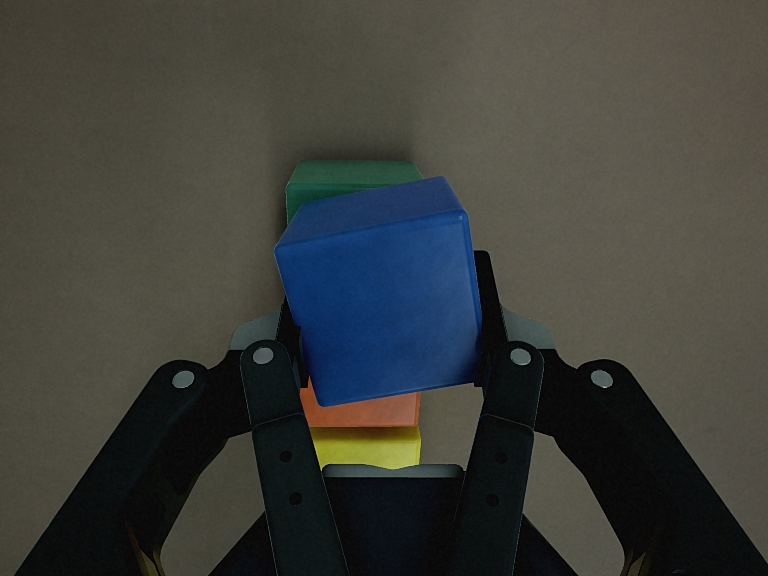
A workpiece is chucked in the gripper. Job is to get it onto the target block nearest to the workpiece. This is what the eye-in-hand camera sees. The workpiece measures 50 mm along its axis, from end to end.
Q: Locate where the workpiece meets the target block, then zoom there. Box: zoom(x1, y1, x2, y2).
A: zoom(210, 0, 610, 400)
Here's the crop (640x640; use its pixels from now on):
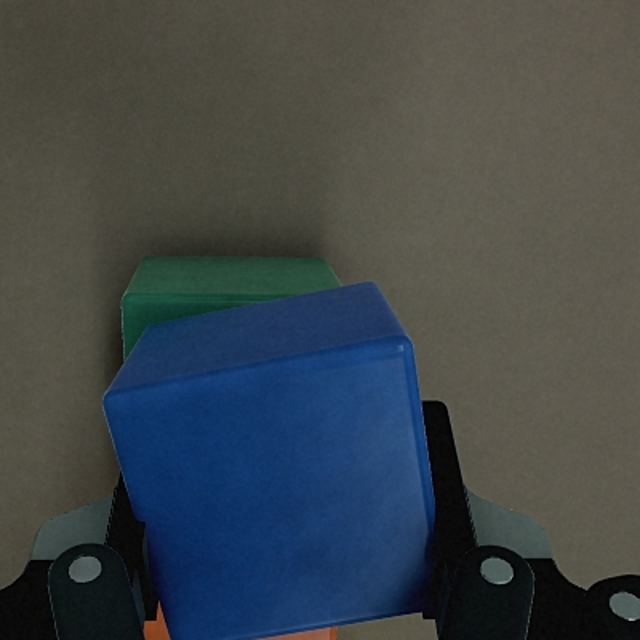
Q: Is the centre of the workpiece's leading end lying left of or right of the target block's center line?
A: right
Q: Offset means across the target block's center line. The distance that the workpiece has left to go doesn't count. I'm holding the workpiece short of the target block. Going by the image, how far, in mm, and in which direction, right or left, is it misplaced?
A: 9.5 mm, right
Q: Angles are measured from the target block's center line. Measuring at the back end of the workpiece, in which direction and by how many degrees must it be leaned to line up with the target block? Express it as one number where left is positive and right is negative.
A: -3°
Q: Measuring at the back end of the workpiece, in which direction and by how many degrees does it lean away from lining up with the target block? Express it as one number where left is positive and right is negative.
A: +3°
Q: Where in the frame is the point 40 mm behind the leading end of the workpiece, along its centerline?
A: [283, 486]
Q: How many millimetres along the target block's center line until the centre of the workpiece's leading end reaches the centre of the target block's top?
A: 4.0 mm
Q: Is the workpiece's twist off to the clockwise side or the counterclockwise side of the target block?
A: counterclockwise
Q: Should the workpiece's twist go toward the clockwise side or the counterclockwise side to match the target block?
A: clockwise
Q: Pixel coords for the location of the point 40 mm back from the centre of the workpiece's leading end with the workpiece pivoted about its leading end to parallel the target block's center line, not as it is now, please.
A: [296, 490]
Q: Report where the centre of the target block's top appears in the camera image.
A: [237, 406]
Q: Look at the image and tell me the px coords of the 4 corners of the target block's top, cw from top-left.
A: [119, 295], [354, 297], [342, 505], [131, 506]
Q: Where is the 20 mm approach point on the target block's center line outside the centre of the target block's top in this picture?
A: [239, 440]
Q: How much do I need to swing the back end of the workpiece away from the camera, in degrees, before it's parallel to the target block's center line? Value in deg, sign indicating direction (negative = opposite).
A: 2
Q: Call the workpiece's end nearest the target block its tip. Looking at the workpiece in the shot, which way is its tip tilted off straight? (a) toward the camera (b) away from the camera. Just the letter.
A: b
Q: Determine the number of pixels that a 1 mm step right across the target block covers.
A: 4.5
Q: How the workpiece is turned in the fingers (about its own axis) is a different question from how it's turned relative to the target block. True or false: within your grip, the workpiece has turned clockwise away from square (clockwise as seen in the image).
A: False
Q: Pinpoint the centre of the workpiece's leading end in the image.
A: [281, 411]
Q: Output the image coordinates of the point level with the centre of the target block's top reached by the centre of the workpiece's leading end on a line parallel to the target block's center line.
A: [280, 405]
